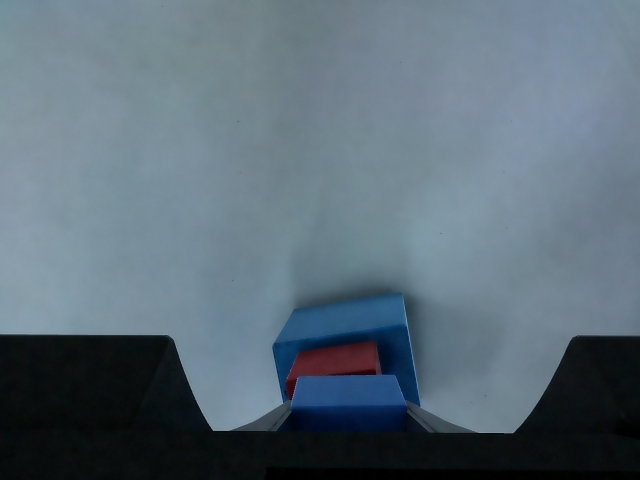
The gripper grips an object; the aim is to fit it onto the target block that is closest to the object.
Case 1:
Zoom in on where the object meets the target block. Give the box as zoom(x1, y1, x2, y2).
zoom(210, 250, 440, 480)
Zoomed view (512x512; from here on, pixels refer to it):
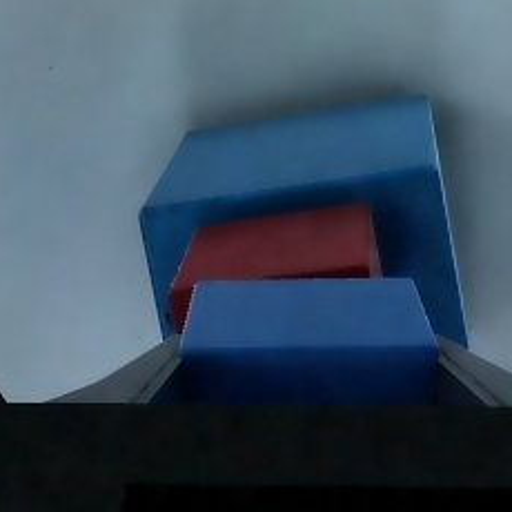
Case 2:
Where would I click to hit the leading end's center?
x=305, y=384
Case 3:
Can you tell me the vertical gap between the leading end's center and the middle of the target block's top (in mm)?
6
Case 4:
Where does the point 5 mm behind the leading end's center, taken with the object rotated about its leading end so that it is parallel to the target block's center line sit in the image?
x=303, y=402
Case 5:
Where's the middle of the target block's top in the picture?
x=285, y=379
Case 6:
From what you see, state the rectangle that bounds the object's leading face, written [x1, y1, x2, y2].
[193, 275, 417, 492]
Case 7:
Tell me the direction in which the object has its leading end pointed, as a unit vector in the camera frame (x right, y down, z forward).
[0.03, -0.03, 1.00]
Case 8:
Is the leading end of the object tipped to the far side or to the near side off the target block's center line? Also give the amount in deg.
7° to the far side
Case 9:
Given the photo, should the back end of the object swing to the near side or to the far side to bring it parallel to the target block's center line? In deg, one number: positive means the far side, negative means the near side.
+7
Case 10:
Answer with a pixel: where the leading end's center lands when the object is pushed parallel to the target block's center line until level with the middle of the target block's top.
x=308, y=364
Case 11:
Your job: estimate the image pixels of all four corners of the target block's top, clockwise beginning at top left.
x=165, y=291, x=369, y=263, x=405, y=467, x=205, y=490
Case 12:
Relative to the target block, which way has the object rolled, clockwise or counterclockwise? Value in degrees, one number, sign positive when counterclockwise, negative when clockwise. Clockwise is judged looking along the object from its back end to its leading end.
-9
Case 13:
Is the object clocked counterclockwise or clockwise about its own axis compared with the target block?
clockwise
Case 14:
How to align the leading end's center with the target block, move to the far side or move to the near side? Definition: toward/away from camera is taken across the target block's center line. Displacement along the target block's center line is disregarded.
far side
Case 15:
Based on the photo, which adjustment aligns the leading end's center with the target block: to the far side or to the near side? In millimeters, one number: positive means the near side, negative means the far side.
-3
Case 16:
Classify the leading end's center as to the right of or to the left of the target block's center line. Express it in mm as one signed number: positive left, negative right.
-3
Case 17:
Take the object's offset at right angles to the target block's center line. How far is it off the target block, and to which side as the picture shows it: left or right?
3 mm to the right
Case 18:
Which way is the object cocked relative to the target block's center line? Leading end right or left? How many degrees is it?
4° left
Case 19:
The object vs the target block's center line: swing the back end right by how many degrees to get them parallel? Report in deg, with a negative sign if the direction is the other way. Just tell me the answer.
-4
